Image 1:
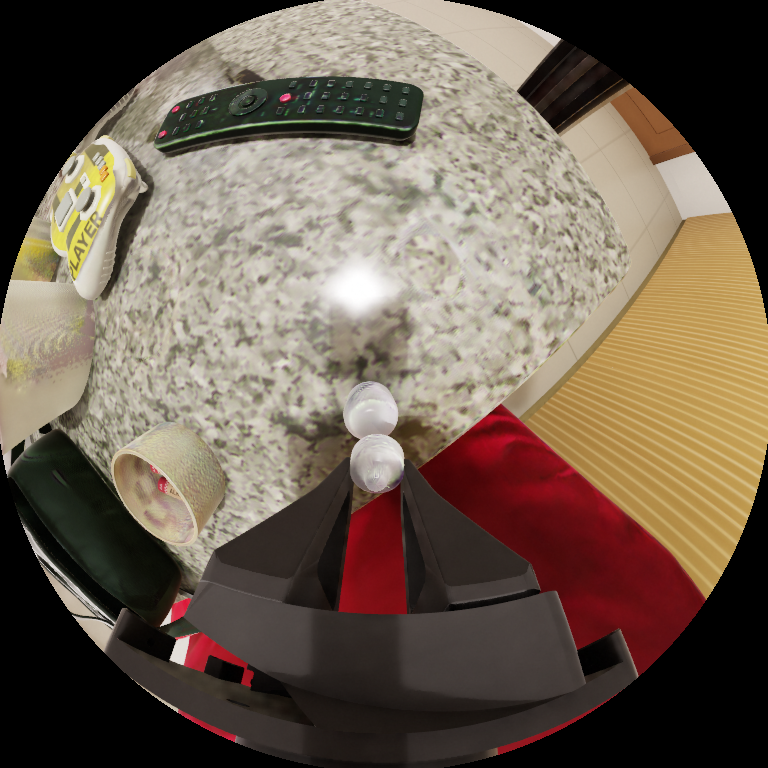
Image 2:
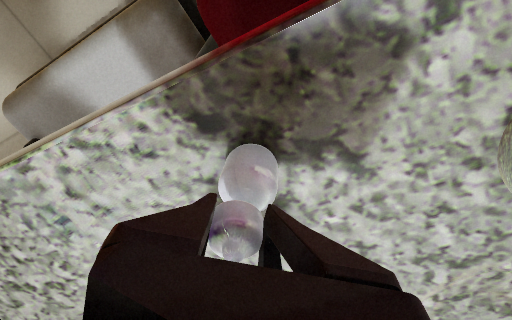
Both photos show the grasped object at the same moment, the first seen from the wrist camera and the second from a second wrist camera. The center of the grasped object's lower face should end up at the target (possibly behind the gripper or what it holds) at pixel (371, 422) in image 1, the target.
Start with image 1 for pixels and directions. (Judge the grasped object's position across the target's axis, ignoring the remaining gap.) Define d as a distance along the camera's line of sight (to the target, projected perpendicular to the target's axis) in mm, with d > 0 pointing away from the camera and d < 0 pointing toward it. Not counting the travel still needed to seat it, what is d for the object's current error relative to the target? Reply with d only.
7

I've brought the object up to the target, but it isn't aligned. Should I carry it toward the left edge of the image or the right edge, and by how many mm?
The left edge, 2 mm

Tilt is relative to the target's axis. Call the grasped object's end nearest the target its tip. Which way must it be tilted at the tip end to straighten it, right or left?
left
